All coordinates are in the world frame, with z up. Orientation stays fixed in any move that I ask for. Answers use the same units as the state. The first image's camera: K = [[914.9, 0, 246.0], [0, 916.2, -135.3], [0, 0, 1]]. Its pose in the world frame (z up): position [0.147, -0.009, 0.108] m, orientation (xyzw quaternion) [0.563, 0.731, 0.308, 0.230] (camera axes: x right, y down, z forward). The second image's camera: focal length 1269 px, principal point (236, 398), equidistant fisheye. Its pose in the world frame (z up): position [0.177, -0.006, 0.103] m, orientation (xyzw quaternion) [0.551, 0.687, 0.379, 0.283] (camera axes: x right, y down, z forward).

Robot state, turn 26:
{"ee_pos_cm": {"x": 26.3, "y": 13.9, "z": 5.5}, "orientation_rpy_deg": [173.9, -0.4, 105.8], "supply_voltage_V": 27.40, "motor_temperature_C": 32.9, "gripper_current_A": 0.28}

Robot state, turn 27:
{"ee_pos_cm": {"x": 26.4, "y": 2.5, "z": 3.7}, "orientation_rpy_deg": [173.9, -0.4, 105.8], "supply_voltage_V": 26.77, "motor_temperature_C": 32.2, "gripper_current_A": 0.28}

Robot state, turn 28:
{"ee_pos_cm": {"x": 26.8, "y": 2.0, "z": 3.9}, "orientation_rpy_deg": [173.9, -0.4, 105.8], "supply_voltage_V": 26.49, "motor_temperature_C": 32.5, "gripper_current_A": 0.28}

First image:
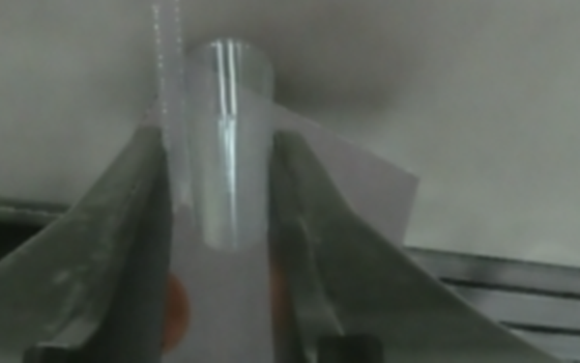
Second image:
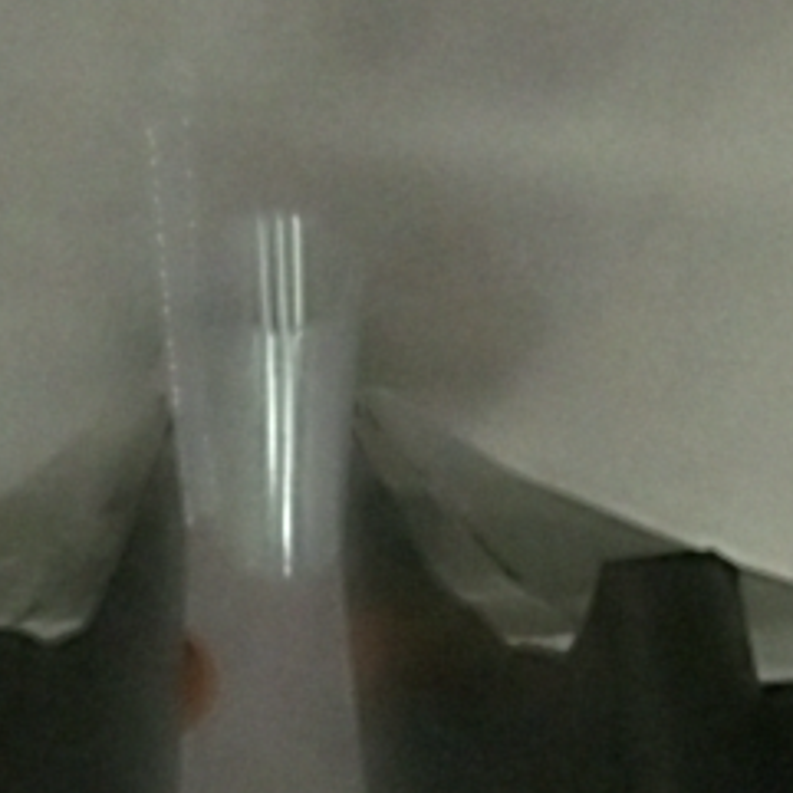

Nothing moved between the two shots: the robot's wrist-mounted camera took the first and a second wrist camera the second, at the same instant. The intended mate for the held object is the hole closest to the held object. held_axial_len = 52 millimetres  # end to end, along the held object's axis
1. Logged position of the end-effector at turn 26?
{"x": 26.3, "y": 13.9, "z": 5.5}

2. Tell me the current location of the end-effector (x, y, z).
{"x": 26.8, "y": 2.0, "z": 3.9}

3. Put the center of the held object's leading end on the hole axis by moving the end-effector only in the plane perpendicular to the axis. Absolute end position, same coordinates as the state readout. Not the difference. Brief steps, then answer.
Now at {"x": 26.8, "y": 2.0, "z": 3.9}
Move by {"x": 0.0, "y": -0.8, "z": 0.5}
x: 26.8 + 0.0 = 26.8
y: 2.0 - 0.8 = 1.2
z: 3.9 + 0.5 = 4.4
So: {"x": 26.8, "y": 1.2, "z": 4.4}

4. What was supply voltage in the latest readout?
26.49 V
